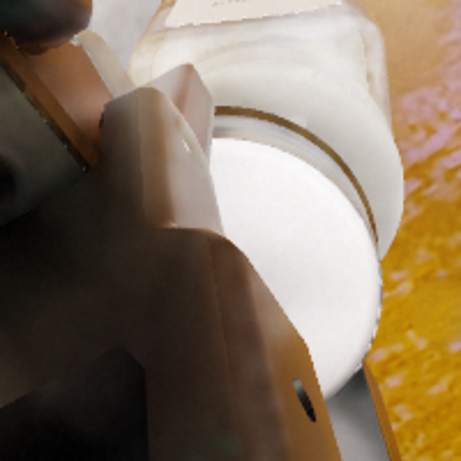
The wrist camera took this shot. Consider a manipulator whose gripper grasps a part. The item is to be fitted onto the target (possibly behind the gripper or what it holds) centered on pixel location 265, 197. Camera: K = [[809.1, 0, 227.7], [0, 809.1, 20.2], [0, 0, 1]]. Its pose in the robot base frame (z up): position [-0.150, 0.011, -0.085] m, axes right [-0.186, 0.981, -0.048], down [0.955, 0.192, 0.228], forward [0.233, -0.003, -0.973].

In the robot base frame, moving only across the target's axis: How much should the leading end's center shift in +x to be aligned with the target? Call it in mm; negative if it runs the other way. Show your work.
Move right ≈ 5.3 mm, along [-0.14, 0.99, 0.00]
Move away from the camera ≈ -7.9 mm, along [0.99, 0.14, 0.00]
x: 5.3 × -0.14 + -7.9 × 0.99 = -8.6 mm
Answer: -8.6

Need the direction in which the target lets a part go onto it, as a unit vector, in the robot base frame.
[0.00, 0.00, -1.00]

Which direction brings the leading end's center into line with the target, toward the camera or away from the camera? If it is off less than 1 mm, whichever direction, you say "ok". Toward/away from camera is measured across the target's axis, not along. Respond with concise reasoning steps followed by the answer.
Leading end at (225, 251), target at (265, 197)
Gap along the axis ≈ 2.4 mm
Pushed straight on, it lands at (225, 243)
Its miss has a component of 49.2 px away from the camera
Scale that way ≈ 6.26 px/mm
Offset = 49.2 / 6.26 = 7.9 mm
Answer: toward

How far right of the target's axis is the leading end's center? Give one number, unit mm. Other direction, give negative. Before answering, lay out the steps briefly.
Leading end at (225, 251), target at (265, 197)
Gap along the axis ≈ 2.4 mm
Pushed straight on, it lands at (225, 243)
Its miss has a component of 36.4 px left
Scale that way ≈ 6.83 px/mm
Offset = 36.4 / 6.83 = 5.3 mm
Answer: -5.3

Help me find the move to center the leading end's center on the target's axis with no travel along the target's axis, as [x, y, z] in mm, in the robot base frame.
[-8.5, 4.2, 0.0]

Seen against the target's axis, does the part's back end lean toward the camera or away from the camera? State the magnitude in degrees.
toward, 5 deg

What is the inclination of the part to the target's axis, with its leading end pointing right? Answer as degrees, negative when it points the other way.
0

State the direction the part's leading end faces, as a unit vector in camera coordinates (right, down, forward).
[0.04, -0.15, 0.99]

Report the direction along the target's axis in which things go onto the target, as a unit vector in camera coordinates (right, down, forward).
[0.05, -0.23, 0.97]

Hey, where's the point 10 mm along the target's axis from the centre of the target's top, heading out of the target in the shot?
(264, 230)

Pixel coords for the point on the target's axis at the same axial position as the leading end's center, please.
(265, 204)
